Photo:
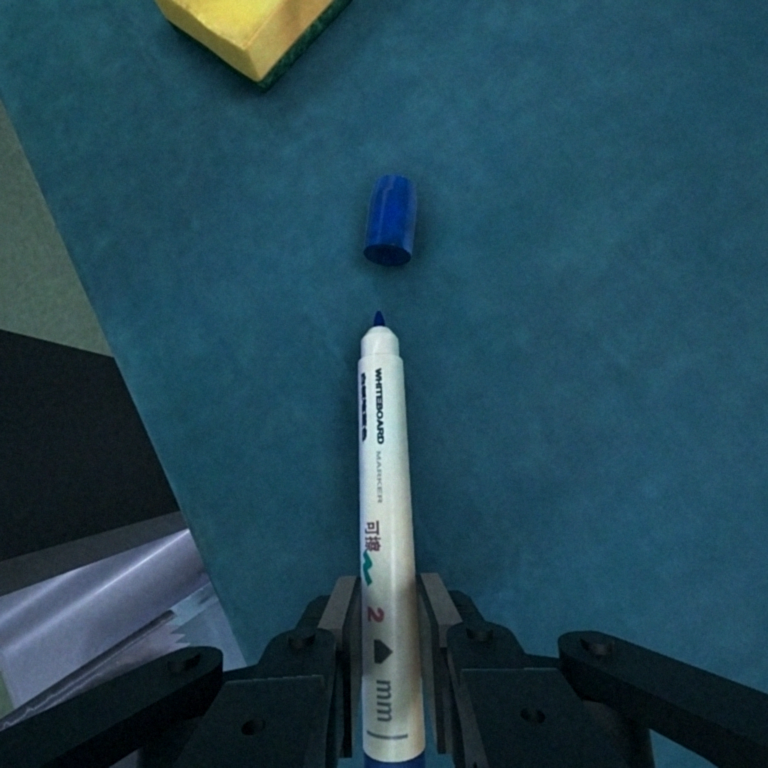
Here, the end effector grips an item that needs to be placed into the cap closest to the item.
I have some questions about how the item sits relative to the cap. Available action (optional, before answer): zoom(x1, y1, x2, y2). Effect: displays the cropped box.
zoom(300, 180, 560, 440)
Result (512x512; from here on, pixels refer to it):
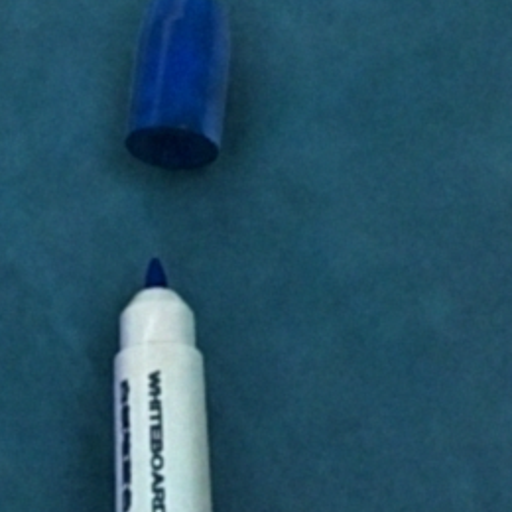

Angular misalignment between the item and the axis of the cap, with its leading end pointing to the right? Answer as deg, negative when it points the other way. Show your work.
Leading end at [154, 260]
30 mm back along its center line: [160, 412]
If it were straight, that would be at [136, 420]
The difference has a component of 21.9 px to the right
At about 5.66 px/mm, that's 21.9 / 5.66 = 3.9 mm
Its back end leans asin(3.9 / 30) = 7° that way, so its leading end points to the left
Final answer: -7

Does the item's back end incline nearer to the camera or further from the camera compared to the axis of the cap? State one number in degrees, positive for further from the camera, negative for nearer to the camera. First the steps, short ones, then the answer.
If it were straight, the item would be seen about 73° from end-on
It's seen about 58° from end-on
Its back end leans 73 - 58 = 15° nearer to the camera, so its leading end points further from the camera
Final answer: -15

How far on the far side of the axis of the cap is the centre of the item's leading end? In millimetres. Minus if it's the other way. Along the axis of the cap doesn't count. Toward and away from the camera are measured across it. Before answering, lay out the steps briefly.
Leading end at [154, 260], cap at [171, 150]
Gap along the axis ≈ 25.6 mm
Pushed straight in, it lands at [169, 130]
Its miss has a component of 19.2 px nearer to the camera
Scale that way ≈ 2.34 px/mm
Offset = 19.2 / 2.34 = 8.2 mm
Final answer: -8.2
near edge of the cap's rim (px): [173, 134]
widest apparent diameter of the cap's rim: 68 px
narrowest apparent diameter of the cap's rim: 30 px
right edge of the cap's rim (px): [205, 154]
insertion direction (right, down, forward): [0.11, -0.99, 0.11]
